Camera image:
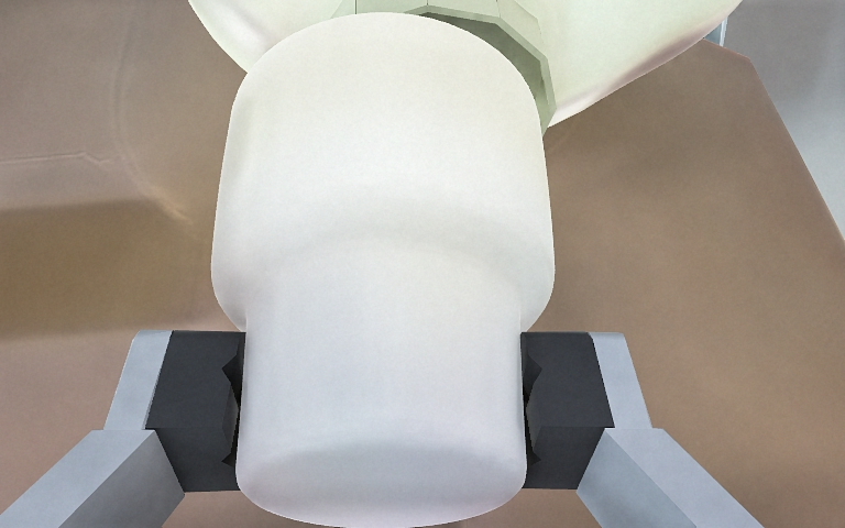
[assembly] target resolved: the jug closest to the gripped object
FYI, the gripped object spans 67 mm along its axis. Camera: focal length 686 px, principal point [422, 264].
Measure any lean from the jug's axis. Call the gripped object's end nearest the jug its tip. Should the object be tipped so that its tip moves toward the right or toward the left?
Its tip should move toward the left.
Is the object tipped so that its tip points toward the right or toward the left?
Its tip points toward the right.
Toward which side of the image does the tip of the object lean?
Right
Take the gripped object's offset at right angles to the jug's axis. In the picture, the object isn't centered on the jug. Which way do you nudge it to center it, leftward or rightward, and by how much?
Rightward, 9.0 mm
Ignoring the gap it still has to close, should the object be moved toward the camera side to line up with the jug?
No
